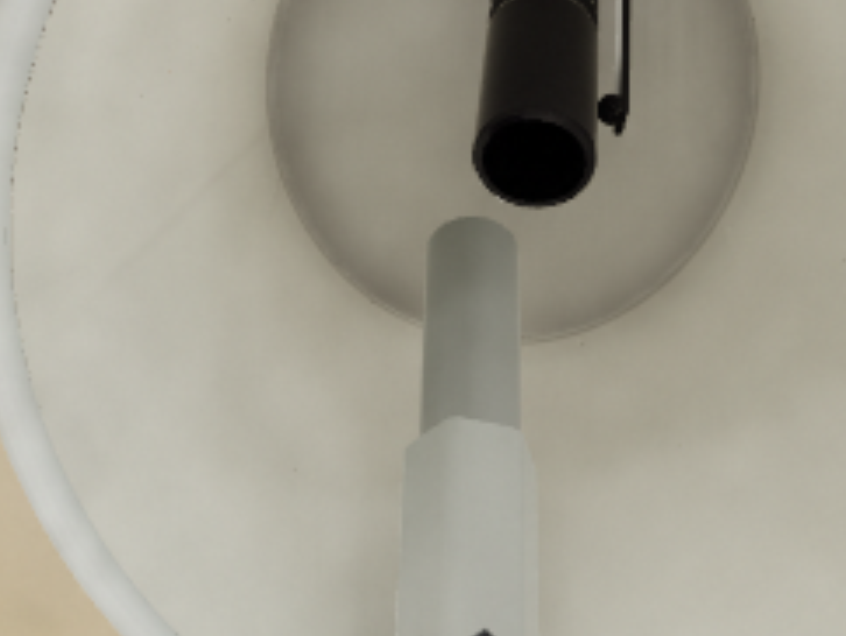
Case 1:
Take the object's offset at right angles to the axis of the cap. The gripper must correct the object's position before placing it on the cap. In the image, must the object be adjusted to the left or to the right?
To the right
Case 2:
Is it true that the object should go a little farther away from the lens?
No
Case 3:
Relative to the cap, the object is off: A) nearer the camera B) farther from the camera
B
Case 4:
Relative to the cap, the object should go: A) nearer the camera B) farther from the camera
A
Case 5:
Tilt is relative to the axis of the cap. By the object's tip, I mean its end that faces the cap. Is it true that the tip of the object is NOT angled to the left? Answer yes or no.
no
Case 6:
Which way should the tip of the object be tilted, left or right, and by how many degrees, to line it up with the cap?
Right, 3 degrees
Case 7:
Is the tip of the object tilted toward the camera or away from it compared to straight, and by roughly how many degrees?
Away from the camera, 4°
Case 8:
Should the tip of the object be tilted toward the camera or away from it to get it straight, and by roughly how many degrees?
Toward the camera, 4°
